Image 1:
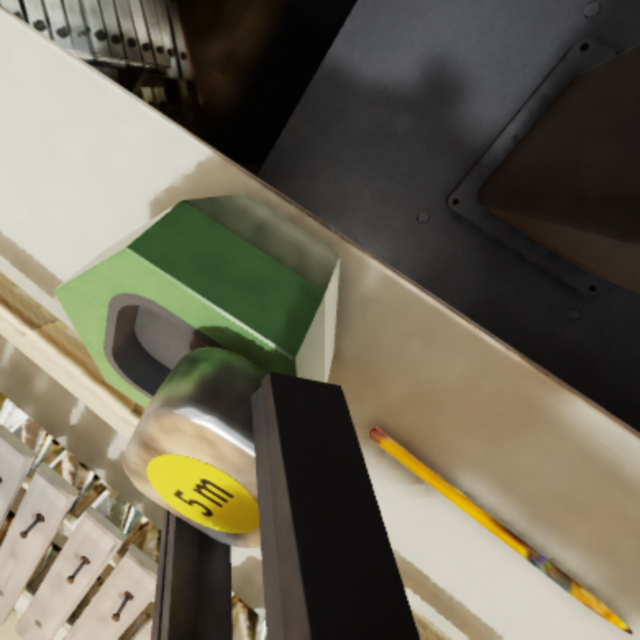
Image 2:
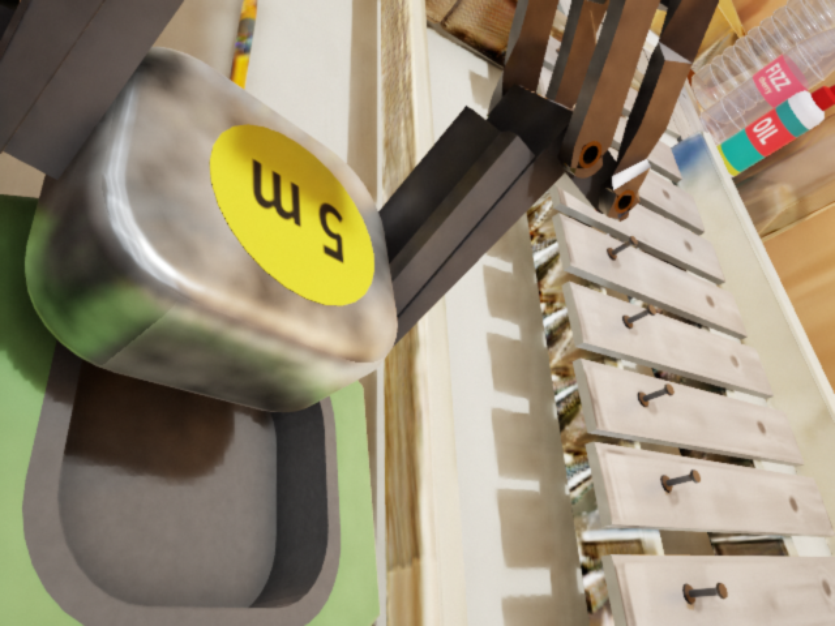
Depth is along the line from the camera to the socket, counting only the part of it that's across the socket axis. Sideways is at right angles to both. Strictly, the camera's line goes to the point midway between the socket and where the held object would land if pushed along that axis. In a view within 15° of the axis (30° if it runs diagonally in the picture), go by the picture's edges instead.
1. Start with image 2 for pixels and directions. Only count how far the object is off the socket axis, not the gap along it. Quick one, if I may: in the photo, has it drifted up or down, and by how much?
Up, 34.1 mm

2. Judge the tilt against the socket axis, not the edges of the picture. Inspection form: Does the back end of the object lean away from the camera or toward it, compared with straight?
The back end leans 6.6° toward the camera.

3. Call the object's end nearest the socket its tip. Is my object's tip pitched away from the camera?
Yes.

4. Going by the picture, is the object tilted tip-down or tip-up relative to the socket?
tip-down

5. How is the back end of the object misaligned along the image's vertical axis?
Tilted up

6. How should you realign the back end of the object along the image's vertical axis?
Tilt it down
